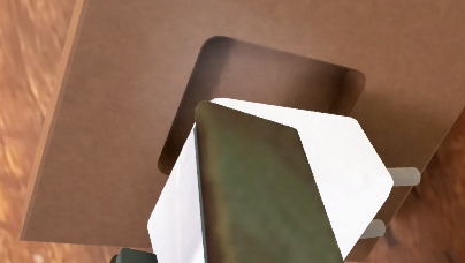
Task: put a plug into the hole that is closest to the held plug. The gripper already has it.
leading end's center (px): (251, 169)
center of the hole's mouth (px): (261, 123)
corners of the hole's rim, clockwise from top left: (206, 33), (376, 65), (305, 195), (150, 180)
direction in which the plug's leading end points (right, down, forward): [-0.32, -0.57, 0.75]

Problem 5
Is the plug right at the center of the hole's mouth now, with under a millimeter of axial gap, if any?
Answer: no
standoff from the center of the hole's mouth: 14.3 mm
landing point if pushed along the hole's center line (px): (241, 128)

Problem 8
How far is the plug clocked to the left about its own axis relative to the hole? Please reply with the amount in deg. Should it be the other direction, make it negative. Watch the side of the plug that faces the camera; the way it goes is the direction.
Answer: -3

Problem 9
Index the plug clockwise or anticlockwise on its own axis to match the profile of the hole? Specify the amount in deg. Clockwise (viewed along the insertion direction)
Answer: anticlockwise, 3°

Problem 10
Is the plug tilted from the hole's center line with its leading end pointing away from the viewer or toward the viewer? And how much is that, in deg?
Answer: toward, 5°

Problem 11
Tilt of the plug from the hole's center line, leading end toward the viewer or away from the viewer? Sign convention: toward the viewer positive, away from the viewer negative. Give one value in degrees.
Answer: 5

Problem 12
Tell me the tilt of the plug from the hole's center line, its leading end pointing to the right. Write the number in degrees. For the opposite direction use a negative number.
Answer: -7
